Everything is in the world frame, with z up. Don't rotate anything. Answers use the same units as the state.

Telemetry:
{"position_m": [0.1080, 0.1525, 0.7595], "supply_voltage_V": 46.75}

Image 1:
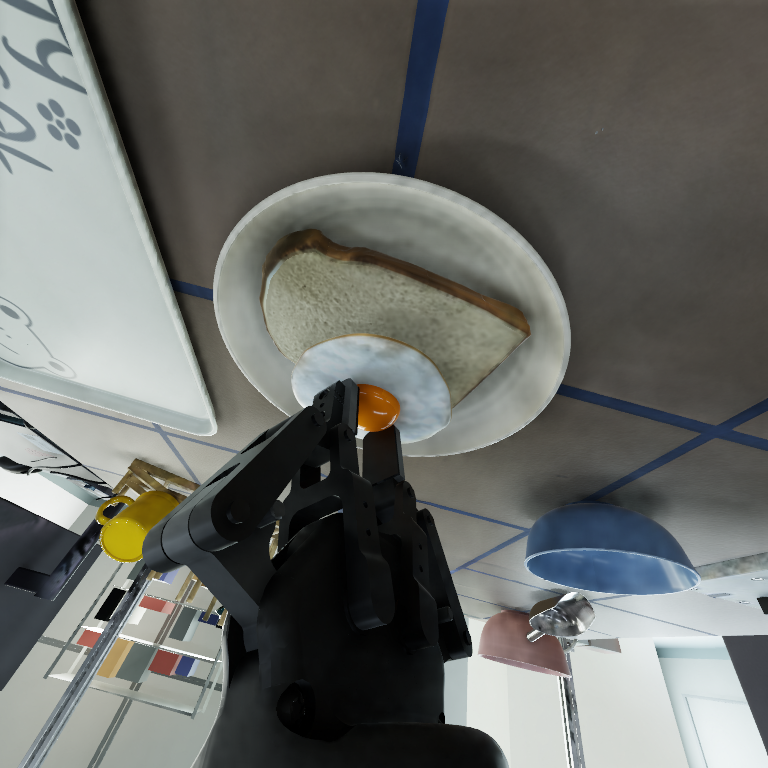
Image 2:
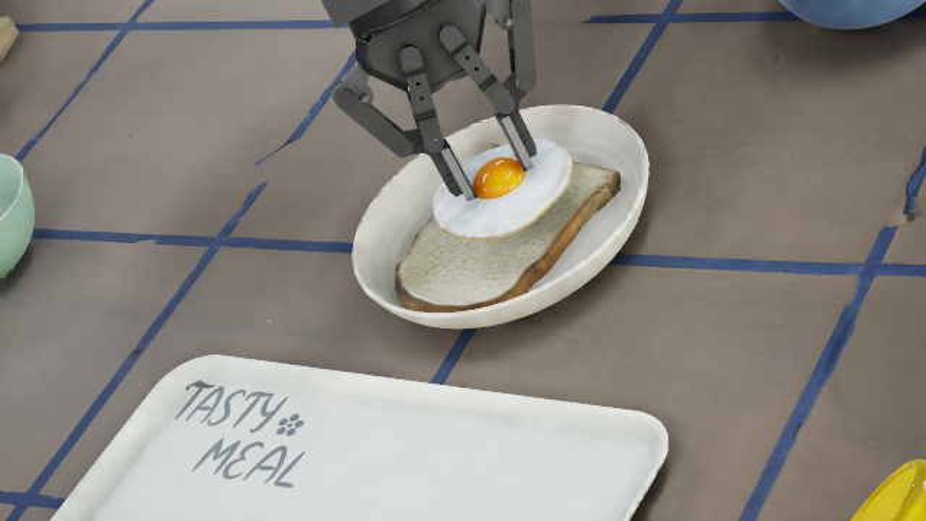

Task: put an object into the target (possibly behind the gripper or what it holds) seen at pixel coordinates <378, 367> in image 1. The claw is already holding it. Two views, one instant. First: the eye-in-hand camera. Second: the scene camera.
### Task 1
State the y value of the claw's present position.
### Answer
0.1525 m

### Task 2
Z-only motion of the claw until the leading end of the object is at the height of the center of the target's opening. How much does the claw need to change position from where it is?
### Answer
[0.0000, 0.0000, -0.0131]
